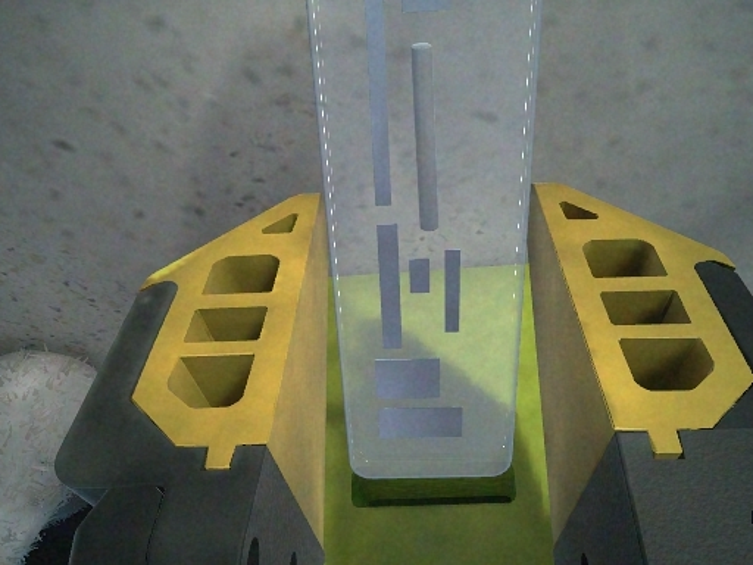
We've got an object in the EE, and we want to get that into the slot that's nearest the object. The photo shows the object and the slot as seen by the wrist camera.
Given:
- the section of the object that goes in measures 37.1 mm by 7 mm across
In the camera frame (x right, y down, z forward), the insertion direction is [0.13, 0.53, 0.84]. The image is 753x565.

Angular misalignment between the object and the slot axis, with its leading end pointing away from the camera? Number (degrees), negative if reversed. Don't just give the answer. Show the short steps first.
If it were straight, the object would be seen about 19° from end-on
It's seen about 43° from end-on
Its rear end leans 43 - 19 = 24° away from the camera, so its leading end points toward the camera
=> -24
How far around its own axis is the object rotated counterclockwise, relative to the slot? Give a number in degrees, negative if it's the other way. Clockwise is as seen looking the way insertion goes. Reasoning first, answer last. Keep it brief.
Across its leading end, its midline runs from x=358, y=470 to x=503, y=467
Matched to the slot, that would run from x=358, y=469 to x=503, y=469
So it's rolled about 1° counterclockwise
=> +1
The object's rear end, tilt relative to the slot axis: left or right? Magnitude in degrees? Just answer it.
right, 8°
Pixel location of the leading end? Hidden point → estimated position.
x=430, y=469
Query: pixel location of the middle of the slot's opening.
x=432, y=484
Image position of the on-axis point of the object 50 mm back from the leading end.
x=427, y=290
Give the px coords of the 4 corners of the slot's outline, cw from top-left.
x=351, y=467, x=513, y=461, x=517, y=502, x=350, y=507
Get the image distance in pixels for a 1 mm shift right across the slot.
4.1
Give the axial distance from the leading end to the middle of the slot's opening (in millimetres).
12.2 mm
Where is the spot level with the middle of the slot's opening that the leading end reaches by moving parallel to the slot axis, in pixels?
x=434, y=485
